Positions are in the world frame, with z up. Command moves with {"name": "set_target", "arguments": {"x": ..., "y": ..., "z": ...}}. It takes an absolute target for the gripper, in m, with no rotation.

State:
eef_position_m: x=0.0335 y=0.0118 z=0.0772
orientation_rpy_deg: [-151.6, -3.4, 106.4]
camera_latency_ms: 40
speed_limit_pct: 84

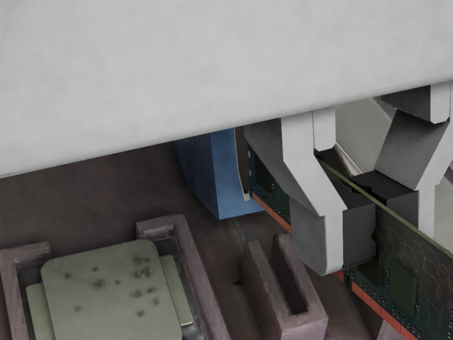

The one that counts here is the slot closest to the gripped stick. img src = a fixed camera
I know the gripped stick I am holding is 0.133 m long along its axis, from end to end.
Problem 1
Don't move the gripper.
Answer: {"name": "set_target", "arguments": {"x": 0.0335, "y": 0.0118, "z": 0.0772}}
